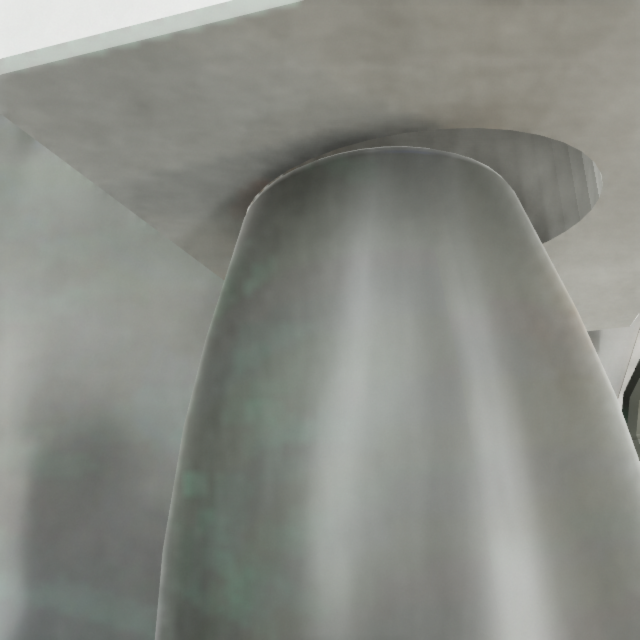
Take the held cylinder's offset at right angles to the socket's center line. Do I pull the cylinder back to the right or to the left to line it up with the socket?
right
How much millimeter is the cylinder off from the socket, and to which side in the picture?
4.0 mm to the left
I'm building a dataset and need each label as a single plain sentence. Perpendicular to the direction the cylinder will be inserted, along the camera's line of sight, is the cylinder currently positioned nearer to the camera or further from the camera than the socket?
It is positioned nearer to the camera.
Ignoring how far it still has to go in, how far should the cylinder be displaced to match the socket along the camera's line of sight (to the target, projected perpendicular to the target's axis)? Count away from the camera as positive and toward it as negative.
+9.0 mm
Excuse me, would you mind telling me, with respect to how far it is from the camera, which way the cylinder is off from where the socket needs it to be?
Too near the camera
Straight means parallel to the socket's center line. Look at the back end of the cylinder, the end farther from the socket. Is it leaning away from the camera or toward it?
Toward it
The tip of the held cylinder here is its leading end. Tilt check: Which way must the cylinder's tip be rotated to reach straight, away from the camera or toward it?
The tip must be rotated 4.1° toward the camera.
